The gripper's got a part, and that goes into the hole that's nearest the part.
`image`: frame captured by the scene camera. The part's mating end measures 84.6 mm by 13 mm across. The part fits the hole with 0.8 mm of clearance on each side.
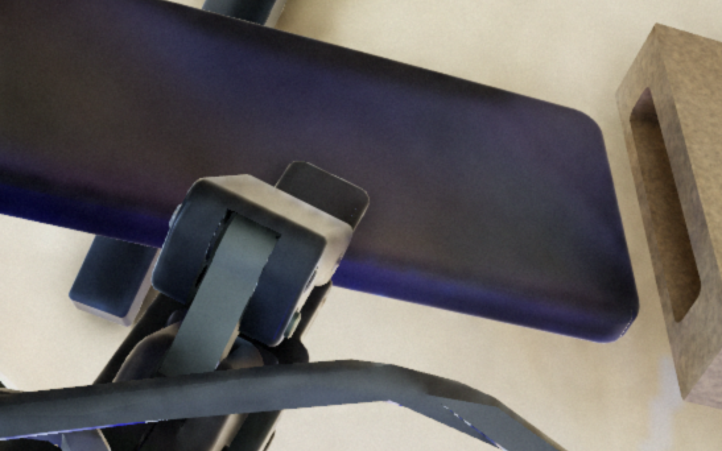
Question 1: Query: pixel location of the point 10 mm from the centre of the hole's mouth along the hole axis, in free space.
(629, 187)

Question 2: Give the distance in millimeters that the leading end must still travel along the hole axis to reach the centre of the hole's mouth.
9 mm

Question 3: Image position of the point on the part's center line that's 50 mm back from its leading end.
(446, 183)

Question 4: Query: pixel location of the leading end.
(615, 224)

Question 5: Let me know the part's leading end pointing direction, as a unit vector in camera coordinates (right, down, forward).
[0.93, 0.22, 0.28]

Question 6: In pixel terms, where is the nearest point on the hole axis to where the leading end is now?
(633, 188)

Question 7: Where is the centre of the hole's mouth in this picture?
(662, 195)

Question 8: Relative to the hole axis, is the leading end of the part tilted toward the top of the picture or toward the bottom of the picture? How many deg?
up, 1 degree

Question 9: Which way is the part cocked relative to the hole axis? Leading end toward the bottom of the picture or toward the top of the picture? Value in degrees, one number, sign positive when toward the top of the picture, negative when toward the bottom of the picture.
1

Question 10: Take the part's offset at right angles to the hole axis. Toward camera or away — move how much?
6 mm toward the camera.

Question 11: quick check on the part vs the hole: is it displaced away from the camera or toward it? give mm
away from the camera, 6 mm

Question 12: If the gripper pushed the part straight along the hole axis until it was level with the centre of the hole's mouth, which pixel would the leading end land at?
(643, 231)

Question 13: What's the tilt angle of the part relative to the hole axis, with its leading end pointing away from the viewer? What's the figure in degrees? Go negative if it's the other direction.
1

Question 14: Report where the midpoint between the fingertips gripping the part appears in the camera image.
(321, 210)

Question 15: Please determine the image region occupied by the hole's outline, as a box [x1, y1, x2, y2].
[631, 89, 698, 320]

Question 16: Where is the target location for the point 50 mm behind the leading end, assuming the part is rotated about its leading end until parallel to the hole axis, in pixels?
(446, 180)
